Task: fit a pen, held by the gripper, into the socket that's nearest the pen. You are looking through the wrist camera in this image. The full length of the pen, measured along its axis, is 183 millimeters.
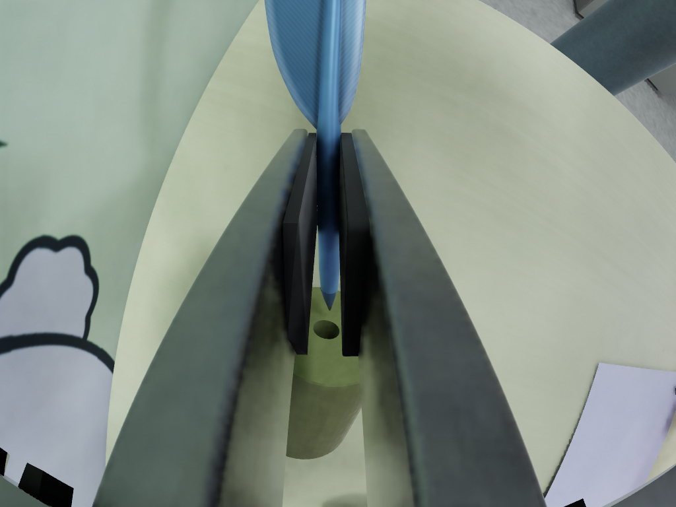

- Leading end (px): (329, 310)
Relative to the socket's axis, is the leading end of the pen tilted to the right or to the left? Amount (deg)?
13 degrees right
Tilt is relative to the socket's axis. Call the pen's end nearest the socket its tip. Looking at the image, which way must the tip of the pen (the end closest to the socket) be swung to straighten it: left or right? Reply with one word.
left
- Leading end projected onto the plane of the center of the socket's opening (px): (327, 319)
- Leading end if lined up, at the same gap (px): (329, 320)
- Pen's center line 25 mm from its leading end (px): (328, 245)
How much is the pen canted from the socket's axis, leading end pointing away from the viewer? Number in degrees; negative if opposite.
-2
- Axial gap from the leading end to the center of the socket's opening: 4.6 mm
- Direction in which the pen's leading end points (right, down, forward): [0.01, 0.88, 0.47]
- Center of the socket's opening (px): (326, 329)
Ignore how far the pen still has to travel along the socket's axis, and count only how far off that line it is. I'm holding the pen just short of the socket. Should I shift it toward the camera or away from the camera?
I should shift it toward the camera.
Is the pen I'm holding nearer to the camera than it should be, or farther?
It's farther than it should be.
